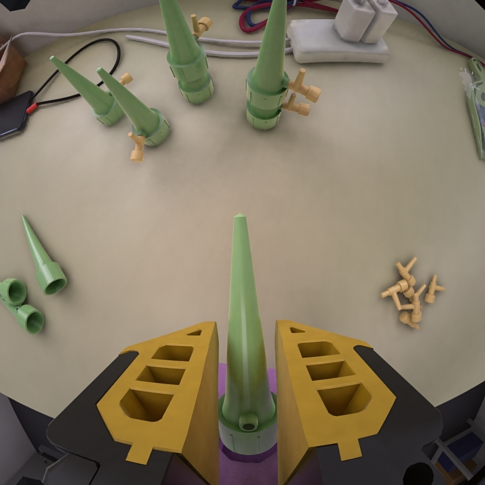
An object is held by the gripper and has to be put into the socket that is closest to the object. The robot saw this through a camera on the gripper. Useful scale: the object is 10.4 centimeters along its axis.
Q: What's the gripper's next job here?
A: Swing the object's back end 8° toward the camera, pivoting on its leading end. Move the object 2.7 mm away from the camera. Then slide it straight in.
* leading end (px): (249, 431)
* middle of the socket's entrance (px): (249, 433)
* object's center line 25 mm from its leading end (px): (248, 400)
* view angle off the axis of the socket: 26°
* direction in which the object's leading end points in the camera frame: [0.04, 0.98, 0.19]
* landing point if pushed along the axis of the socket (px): (250, 438)
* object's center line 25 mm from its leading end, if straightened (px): (248, 406)
